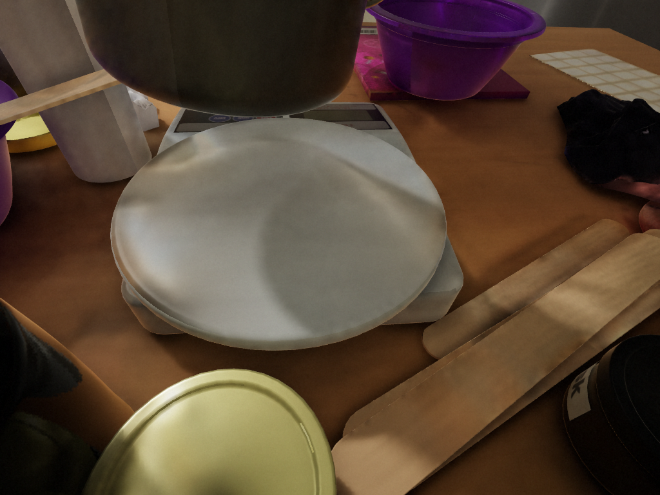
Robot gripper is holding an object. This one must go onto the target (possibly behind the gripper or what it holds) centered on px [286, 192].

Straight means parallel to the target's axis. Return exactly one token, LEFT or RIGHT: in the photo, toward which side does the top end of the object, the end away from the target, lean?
RIGHT
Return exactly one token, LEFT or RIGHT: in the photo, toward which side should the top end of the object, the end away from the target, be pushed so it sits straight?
LEFT
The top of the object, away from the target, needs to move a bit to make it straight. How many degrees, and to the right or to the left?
7° to the left
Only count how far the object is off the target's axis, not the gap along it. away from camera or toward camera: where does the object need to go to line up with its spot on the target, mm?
toward camera, 14 mm
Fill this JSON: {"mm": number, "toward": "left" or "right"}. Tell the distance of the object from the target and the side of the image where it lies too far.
{"mm": 17, "toward": "left"}
